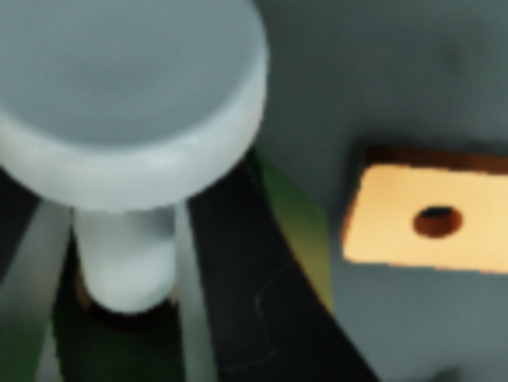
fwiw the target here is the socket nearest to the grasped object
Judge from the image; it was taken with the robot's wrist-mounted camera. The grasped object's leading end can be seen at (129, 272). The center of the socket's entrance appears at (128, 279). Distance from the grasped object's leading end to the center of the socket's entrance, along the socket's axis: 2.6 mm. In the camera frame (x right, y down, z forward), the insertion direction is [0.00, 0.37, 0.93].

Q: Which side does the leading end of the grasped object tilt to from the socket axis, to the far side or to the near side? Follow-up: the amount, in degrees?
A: Near side, 7 degrees
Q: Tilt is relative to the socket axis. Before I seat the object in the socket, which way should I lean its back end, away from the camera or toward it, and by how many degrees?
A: Toward the camera, by 7 degrees.
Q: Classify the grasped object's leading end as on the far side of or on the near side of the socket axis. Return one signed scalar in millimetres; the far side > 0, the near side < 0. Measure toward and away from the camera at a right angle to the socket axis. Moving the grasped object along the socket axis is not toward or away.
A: 0.2
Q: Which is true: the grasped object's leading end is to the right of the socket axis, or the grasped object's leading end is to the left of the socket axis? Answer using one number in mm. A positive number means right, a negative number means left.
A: 0.3
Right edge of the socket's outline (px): (180, 276)
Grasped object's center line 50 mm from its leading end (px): (117, 60)
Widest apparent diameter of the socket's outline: 105 px
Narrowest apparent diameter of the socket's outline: 98 px
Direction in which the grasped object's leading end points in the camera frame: [0.01, 0.48, 0.88]
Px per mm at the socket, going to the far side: 6.3
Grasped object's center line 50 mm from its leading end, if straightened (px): (120, 106)
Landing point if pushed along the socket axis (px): (130, 278)
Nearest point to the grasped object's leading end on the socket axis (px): (127, 273)
